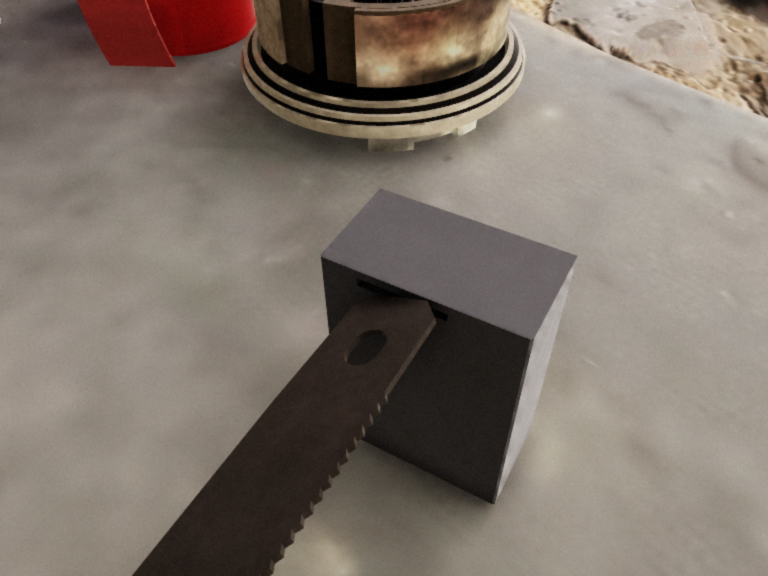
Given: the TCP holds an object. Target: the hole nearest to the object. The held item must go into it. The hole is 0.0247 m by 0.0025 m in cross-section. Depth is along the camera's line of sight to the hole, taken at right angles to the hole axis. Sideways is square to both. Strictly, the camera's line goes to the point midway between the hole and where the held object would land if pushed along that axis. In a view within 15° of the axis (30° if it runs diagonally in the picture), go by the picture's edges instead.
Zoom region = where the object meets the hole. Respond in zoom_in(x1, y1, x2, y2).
zoom_in(50, 126, 500, 576)
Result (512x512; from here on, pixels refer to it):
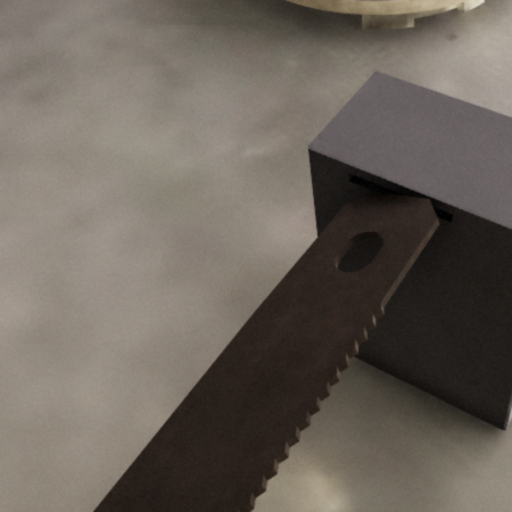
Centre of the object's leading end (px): [402, 198]
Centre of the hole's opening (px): [399, 197]
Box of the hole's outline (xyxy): [348, 172, 452, 222]
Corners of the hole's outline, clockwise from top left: [348, 172], [452, 214], [452, 222], [348, 180]
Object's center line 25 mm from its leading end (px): [339, 283]
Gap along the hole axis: 0.3 mm
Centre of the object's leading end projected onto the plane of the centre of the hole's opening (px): [402, 197]

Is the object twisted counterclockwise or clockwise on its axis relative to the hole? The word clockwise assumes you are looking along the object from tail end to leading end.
Counterclockwise

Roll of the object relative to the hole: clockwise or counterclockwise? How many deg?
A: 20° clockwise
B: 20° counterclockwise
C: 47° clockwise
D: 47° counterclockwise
B

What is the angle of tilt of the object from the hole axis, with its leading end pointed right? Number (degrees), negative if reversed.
0

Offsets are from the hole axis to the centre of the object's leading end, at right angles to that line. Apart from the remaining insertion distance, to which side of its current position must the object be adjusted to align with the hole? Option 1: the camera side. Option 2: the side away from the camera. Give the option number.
2

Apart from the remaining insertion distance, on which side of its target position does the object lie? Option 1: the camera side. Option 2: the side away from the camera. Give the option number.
1
